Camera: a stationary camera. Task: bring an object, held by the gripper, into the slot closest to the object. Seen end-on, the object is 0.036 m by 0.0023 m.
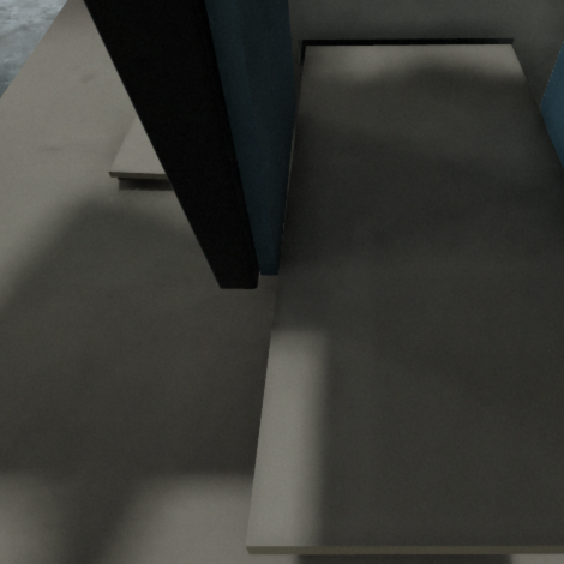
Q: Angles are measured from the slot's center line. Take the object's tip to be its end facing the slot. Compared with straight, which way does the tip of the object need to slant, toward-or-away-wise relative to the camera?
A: Away from the camera

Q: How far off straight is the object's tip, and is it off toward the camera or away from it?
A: 2°, toward the camera

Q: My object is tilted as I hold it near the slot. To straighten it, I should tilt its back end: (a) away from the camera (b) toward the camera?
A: b

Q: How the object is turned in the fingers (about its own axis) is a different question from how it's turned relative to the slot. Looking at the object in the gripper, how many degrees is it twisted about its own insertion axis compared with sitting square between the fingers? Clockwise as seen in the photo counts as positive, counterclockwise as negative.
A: -2°

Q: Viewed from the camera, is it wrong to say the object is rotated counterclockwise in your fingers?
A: No

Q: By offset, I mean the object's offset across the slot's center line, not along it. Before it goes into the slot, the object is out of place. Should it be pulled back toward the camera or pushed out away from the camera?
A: Pushed out

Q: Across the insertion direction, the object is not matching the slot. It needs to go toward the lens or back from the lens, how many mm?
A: Back from the lens, 2 mm.

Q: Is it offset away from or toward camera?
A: Toward
